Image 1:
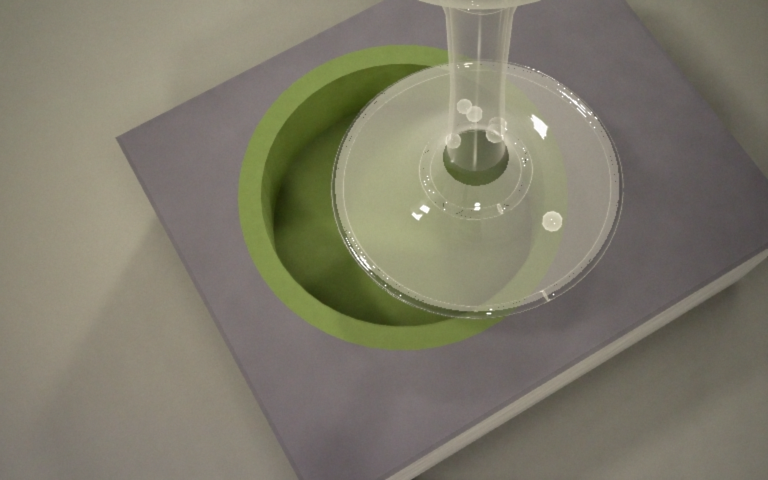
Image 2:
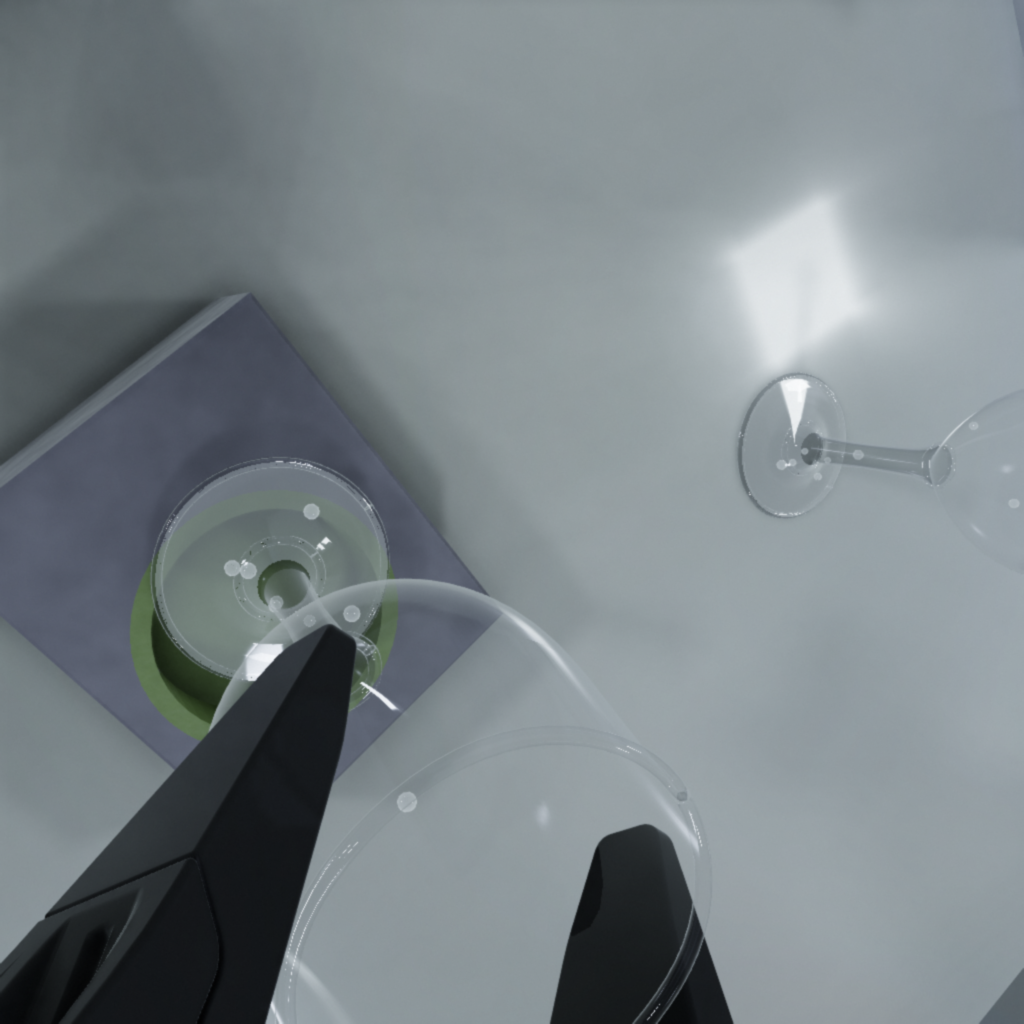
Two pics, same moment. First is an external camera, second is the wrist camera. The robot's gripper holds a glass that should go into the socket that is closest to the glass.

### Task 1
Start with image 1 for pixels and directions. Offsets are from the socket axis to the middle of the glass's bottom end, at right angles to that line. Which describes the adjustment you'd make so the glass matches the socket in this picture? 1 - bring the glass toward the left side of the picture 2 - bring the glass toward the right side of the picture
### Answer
1

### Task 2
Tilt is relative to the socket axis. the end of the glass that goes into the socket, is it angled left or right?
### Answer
right

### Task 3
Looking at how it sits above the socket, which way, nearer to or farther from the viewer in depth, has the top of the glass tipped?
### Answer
Away from the viewer
